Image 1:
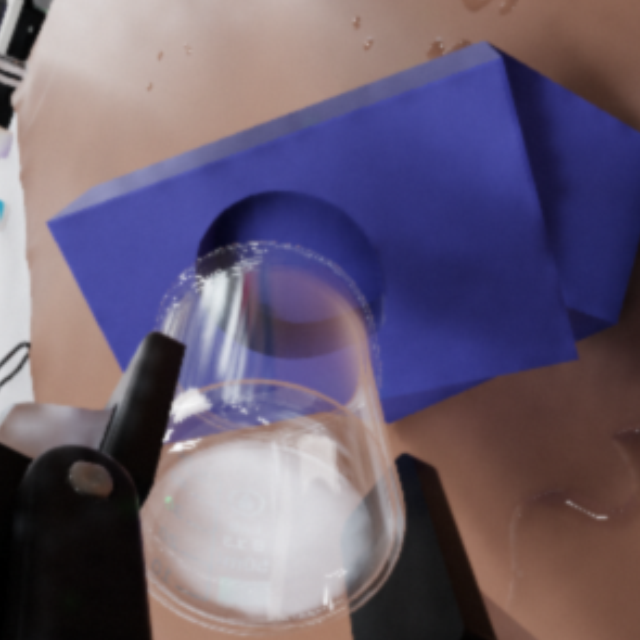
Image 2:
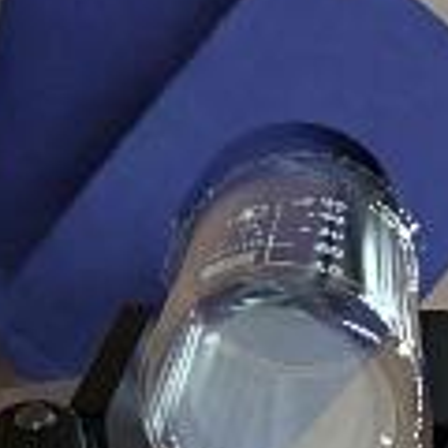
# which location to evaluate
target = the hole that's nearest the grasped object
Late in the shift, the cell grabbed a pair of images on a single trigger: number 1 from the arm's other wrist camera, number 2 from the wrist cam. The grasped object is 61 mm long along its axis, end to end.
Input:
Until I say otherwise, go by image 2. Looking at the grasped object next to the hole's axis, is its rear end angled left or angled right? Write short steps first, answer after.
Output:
Leading end at (293, 265)
50 mm back along its center line: (272, 384)
If it were straight, that would be at (310, 355)
The difference has a component of 38.4 px left
At about 6.59 px/mm, that's 38.4 / 6.59 = 5.8 mm
Its rear end leans asin(5.8 / 50) = 7° that way, so its leading end points right
=> left

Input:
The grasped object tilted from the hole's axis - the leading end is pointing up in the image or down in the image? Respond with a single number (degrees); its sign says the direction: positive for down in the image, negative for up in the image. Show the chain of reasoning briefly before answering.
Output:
Leading end at (293, 265)
50 mm back along its center line: (272, 384)
If it were straight, that would be at (310, 355)
The difference has a component of 29.7 px down in the image
At about 5.99 px/mm, that's 29.7 / 5.99 = 5.0 mm
Its rear end leans asin(5.0 / 50) = 6° that way, so its leading end points up in the image
=> -6
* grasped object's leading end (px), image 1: (270, 346)
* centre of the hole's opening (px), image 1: (291, 284)
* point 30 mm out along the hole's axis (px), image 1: (273, 339)
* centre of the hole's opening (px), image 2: (285, 225)
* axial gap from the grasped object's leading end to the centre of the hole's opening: 33.5 mm
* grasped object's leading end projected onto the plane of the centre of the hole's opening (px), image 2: (286, 225)
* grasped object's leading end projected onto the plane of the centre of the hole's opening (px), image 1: (290, 283)

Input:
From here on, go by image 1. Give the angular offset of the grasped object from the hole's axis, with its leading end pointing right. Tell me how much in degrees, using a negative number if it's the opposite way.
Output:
-8

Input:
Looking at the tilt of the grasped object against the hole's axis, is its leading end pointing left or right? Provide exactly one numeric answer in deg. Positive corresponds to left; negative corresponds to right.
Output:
8
